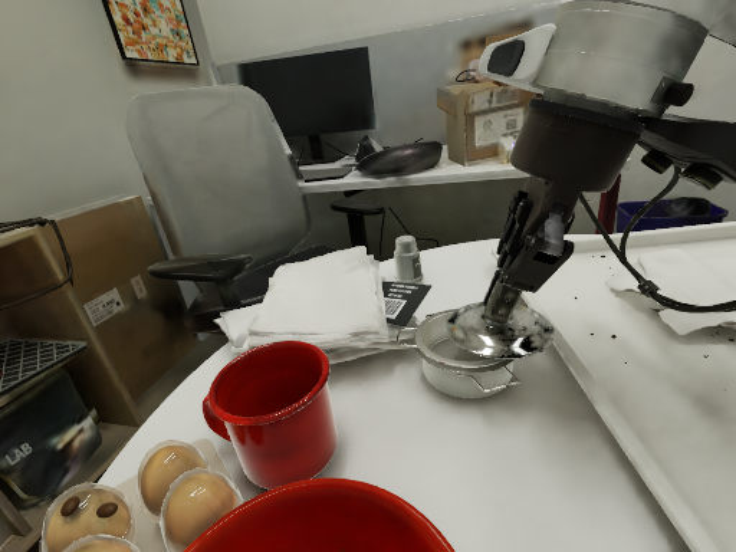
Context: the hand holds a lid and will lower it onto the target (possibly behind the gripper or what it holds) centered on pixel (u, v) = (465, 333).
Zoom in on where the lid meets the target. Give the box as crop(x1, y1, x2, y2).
crop(310, 180, 620, 490)
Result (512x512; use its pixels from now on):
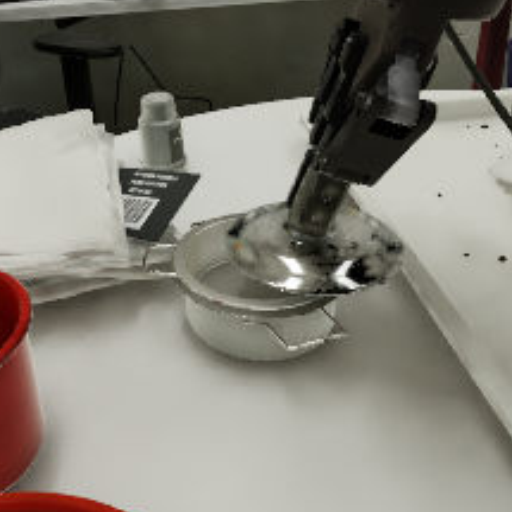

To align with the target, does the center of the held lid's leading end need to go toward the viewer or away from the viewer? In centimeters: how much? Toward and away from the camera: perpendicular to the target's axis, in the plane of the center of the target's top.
Can't tell exactly from this view: somewhere between 0.4 cm toward and 0.7 cm away. A closer look or another angle would help.
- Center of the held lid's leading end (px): [309, 243]
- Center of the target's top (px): [257, 254]
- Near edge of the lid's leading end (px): [312, 296]
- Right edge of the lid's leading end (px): [403, 247]
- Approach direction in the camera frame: [0.12, 0.90, 0.41]
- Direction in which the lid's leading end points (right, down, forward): [0.11, 0.90, 0.41]
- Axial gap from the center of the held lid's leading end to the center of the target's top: 1.1 cm
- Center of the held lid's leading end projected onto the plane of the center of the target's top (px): [308, 258]
